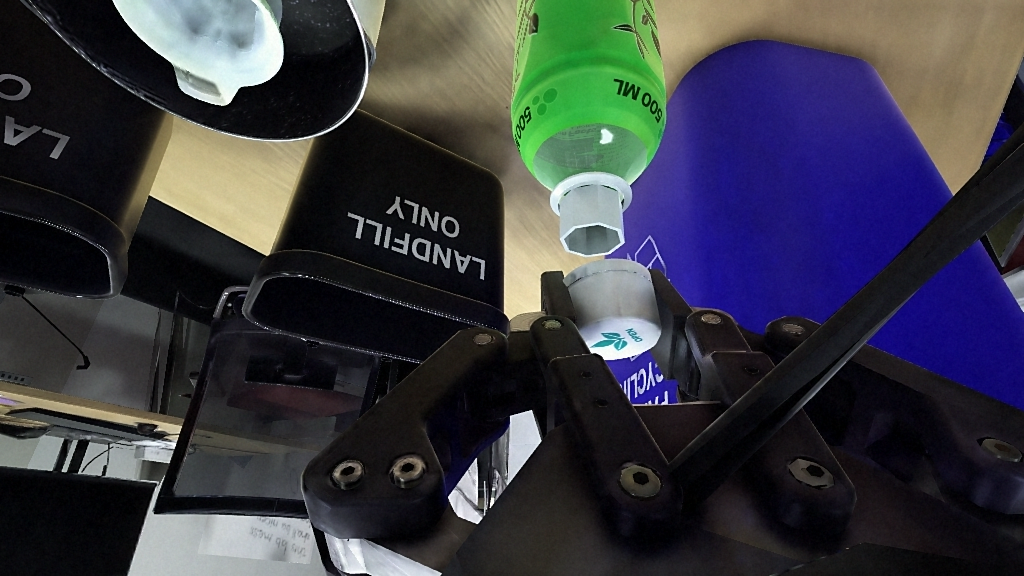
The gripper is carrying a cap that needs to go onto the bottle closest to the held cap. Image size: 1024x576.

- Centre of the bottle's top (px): (592, 240)
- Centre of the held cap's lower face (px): (604, 284)
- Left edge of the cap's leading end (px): (559, 289)
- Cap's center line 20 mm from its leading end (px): (613, 338)
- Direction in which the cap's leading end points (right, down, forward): [-0.03, -0.84, 0.54]
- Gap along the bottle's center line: 0.025 m
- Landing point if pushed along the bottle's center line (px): (601, 220)
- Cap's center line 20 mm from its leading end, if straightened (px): (607, 341)
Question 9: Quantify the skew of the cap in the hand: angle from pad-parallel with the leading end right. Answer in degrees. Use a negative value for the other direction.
-0.4
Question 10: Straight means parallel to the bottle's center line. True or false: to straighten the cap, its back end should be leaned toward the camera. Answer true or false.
false
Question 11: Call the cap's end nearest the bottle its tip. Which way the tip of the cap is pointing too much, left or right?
It points too much to the left.
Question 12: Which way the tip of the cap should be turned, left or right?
It should be turned to the right.
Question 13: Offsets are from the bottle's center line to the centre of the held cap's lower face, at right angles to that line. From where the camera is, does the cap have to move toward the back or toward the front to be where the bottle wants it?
back
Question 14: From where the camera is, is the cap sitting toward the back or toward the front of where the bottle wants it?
front
